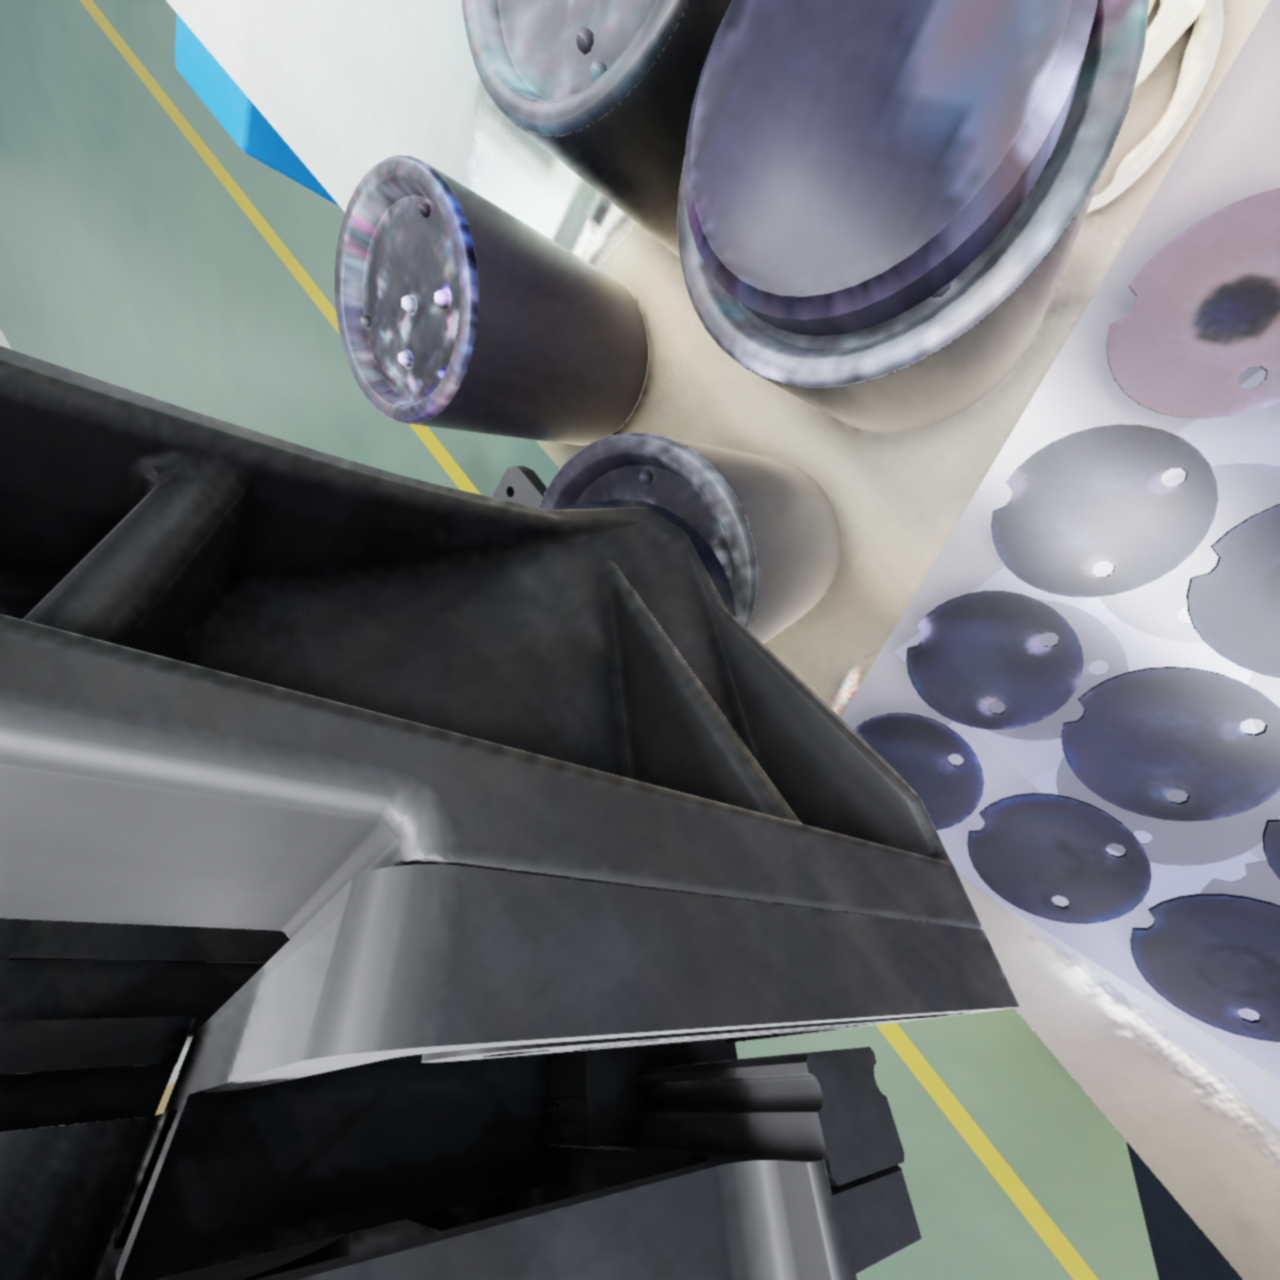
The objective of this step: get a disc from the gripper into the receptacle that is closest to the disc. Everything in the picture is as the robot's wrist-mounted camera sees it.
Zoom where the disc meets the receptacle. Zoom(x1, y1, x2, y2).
zoom(430, 380, 920, 870)
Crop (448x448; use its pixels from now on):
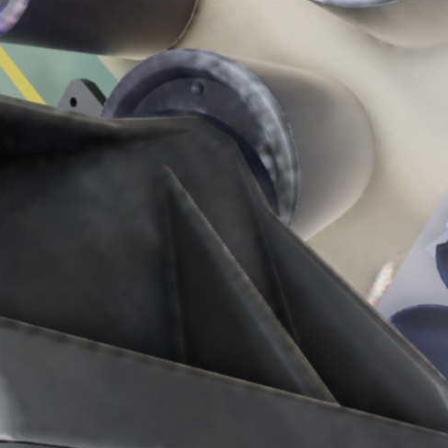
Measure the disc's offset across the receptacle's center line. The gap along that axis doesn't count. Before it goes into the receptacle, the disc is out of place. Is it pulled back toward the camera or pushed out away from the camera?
Pulled back
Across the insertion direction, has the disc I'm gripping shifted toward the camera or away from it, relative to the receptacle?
It has shifted toward the camera.
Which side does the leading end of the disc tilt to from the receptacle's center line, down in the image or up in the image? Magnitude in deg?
Up, 5 deg
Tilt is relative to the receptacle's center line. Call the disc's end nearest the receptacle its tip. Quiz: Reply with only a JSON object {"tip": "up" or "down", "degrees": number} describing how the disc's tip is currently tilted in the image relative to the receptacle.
{"tip": "up", "degrees": 5}
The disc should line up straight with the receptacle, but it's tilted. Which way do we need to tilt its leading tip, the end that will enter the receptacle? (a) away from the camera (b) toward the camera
b
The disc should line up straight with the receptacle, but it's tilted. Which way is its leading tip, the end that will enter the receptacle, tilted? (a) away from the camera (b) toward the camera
a
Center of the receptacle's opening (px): [177, 179]
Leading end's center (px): [181, 215]
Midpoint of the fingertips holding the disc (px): [139, 207]
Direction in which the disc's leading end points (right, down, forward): [0.48, -0.30, 0.82]
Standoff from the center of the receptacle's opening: 5.7 mm
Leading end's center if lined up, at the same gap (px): [166, 182]
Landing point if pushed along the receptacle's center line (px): [191, 211]
